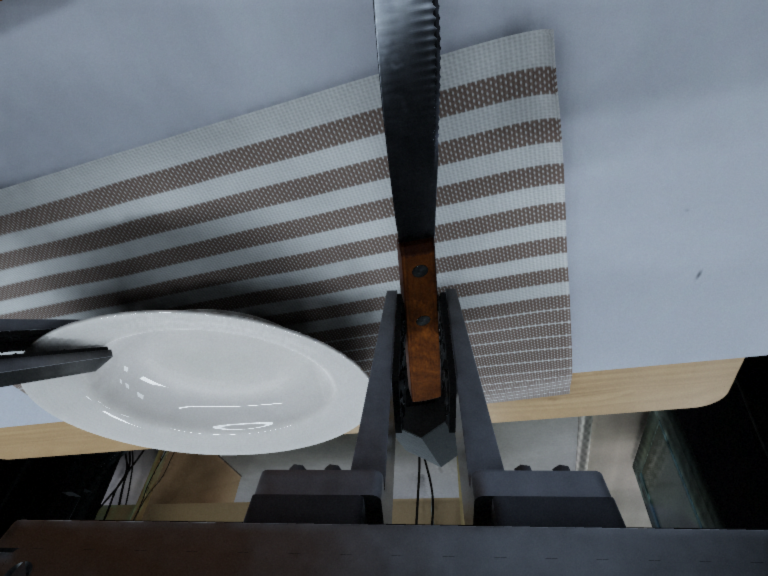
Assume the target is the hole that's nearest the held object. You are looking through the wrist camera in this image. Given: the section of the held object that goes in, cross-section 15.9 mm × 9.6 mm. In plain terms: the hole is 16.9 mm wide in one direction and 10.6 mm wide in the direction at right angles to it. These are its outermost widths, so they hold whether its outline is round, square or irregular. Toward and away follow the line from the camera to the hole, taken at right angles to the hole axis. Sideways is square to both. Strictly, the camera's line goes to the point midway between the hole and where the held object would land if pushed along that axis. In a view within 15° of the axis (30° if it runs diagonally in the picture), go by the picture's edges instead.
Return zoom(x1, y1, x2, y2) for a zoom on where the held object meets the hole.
zoom(340, 310, 480, 450)
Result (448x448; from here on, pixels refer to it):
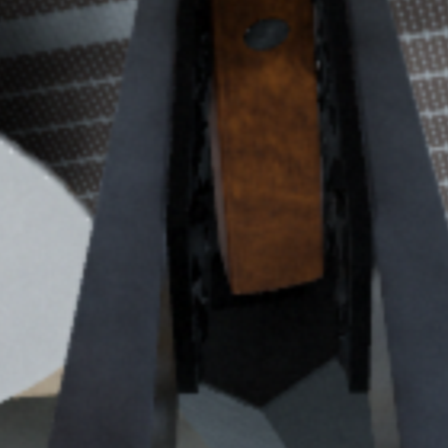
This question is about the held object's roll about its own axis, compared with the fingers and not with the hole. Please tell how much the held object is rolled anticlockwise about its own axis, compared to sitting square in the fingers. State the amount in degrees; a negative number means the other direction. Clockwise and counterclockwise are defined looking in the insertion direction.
12
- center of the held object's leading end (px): (275, 264)
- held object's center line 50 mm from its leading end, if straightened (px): (162, 68)
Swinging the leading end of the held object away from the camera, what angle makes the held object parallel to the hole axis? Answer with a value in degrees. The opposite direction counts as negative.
-7
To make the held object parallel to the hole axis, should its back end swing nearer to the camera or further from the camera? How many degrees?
further, 7°
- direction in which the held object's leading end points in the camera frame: [0.10, 0.70, 0.71]
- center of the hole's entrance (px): (260, 274)
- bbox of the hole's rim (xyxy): [210, 239, 311, 310]
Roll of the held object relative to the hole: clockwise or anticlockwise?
anticlockwise
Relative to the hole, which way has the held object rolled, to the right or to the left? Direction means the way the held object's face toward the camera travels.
right
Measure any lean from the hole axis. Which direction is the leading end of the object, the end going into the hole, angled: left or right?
left
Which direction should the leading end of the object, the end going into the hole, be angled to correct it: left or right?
right
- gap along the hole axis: 5.0 mm
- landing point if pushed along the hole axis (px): (284, 280)
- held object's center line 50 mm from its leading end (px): (262, 59)
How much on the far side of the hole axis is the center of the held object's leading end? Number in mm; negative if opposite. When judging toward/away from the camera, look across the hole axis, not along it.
-3.4
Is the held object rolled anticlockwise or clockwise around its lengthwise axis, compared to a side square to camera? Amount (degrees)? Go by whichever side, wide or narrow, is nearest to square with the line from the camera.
anticlockwise, 11°
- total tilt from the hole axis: 16°
